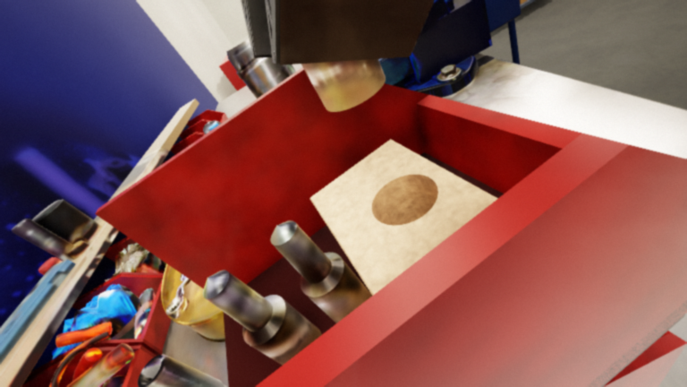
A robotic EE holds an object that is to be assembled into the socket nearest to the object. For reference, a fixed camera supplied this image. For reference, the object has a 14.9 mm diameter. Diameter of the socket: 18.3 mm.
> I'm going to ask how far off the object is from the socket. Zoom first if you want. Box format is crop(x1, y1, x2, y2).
crop(250, 10, 530, 290)
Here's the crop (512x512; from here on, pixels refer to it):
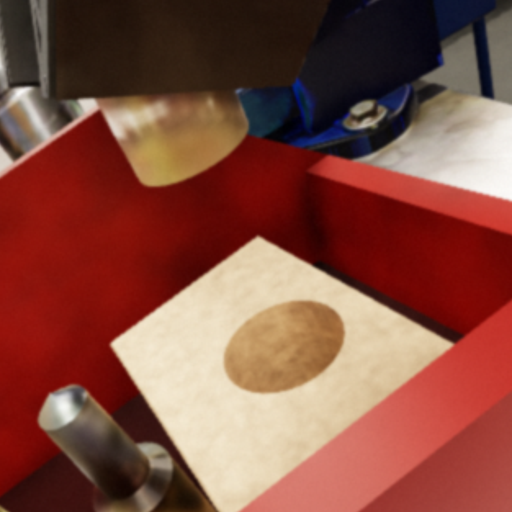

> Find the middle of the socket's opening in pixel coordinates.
(281, 344)

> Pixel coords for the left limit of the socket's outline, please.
(224, 370)

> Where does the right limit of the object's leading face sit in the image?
(246, 119)

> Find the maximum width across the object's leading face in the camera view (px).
123 px

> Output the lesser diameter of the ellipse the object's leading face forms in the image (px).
44 px

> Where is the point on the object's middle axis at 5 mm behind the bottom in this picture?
(174, 112)

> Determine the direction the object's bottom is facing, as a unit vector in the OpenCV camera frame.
[0.44, 0.68, 0.59]

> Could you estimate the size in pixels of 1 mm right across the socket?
6.9

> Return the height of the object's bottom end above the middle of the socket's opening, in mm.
29.7 mm

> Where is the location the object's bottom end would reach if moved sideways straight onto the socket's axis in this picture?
(194, 170)

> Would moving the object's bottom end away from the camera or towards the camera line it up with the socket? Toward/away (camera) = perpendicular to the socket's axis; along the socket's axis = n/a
towards

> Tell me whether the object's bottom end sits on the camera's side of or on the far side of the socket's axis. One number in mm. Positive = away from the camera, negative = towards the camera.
6.2
